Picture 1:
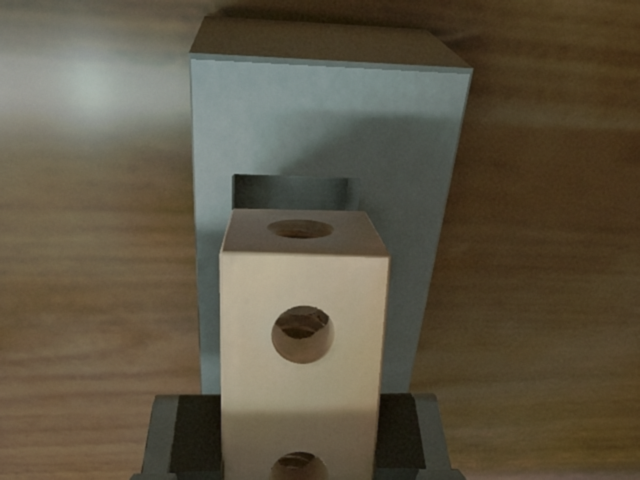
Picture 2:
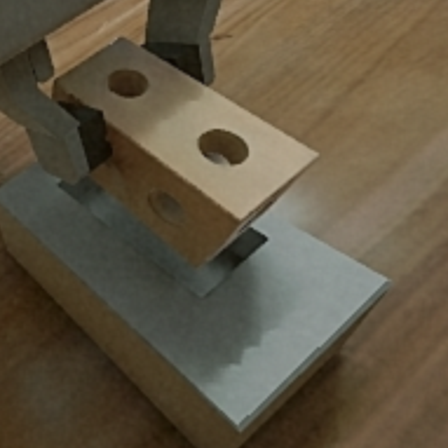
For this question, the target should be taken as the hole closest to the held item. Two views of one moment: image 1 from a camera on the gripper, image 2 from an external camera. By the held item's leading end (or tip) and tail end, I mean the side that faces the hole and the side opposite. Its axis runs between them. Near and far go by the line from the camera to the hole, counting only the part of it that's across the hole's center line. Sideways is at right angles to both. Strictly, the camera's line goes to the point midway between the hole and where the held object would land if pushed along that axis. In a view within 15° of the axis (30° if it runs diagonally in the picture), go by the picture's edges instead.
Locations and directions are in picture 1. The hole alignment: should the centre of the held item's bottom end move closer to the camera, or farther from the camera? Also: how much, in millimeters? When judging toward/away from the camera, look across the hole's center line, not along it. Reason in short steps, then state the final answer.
Picture 1: leading end at [295, 335], hole at [290, 285]
Picture 2: leading end at [145, 172], hole at [149, 208]
Let g be the gap along the axis, d the offset away from picture 1's camera, and s the offset to the right in picture 1
s ≈ 0.2 mm
In picture 1 it looks 11.7 mm out along the axis: 0.57 g + 0.82 d = 11.7
In picture 2 it looks -1.7 mm across the axis (right is positive): -0.85 d - 0.52 s = -1.7
Solving: g = 17.8 mm, d = 1.9 mm
Answer: closer, 1.9 mm
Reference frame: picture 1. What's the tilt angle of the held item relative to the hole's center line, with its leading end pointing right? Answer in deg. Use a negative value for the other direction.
0
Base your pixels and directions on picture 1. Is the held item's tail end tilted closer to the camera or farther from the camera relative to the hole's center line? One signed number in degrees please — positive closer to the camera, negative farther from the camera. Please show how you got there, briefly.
Leading end at [295, 335]
30 mm back along its center line: [301, 408]
If it were straight, that would be at [304, 437]
The difference has a component of 25.2 px closer to the camera
At about 3.76 px/mm, that's 25.2 / 3.76 = 6.7 mm
Its tail end leans asin(6.7 / 30) = 13° that way, so its leading end points farther from the camera
Answer: 13
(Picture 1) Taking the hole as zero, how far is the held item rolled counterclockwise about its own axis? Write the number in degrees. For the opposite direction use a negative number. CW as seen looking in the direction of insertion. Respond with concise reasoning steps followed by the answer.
Across its leading end, its midline runs from [231, 335] to [358, 335]
Matched to the hole, that would run from [231, 334] to [358, 336]
So it's rolled about 1° counterclockwise
Answer: 1
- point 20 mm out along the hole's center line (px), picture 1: [294, 335]
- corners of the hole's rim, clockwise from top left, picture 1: [231, 173], [361, 178], [338, 375], [231, 375]
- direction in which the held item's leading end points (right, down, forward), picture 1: [-0.07, -0.30, 0.95]
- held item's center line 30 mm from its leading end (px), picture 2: [171, 112]
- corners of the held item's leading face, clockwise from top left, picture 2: [46, 140], [106, 98], [265, 212], [197, 271]
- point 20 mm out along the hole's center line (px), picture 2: [152, 170]
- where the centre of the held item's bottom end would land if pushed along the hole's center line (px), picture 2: [144, 205]
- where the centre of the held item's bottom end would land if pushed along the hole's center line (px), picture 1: [292, 291]
